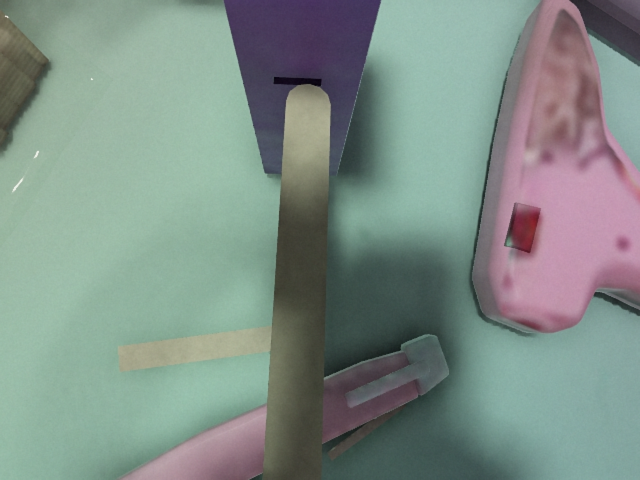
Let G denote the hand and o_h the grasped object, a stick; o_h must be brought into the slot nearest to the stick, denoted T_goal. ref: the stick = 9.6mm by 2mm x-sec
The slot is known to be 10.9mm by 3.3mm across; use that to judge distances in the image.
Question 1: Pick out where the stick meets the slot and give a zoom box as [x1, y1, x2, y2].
[200, 20, 420, 240]
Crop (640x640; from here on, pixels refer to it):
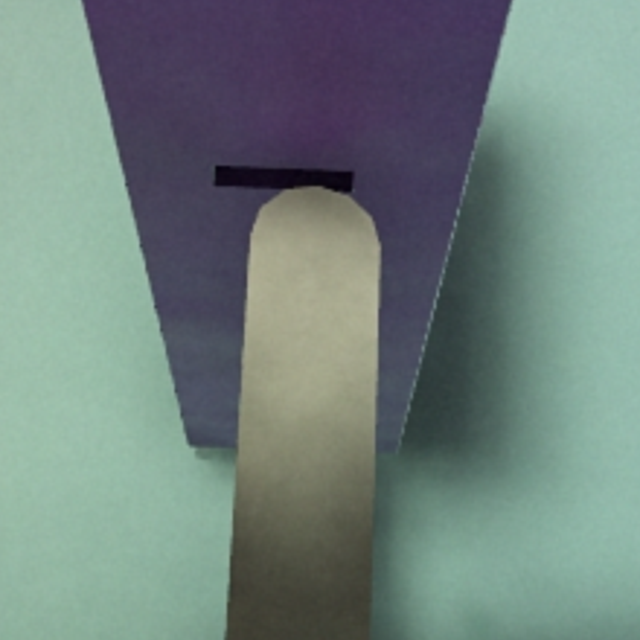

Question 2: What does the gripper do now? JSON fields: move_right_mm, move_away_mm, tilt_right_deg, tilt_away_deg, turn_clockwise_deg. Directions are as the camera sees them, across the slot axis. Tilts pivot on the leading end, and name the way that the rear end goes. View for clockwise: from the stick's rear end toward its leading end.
{"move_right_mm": -2.6, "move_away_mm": 2.0, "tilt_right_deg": 1, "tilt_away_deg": 10, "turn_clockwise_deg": -5}
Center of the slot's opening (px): [282, 178]
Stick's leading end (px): [316, 194]
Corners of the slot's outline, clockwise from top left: [211, 165], [354, 171], [352, 191], [213, 186]
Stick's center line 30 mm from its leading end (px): [300, 559]
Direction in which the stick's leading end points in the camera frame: [0.03, -0.94, 0.34]
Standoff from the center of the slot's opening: 2.2 mm
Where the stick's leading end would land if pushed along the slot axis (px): [317, 167]
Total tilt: 10°
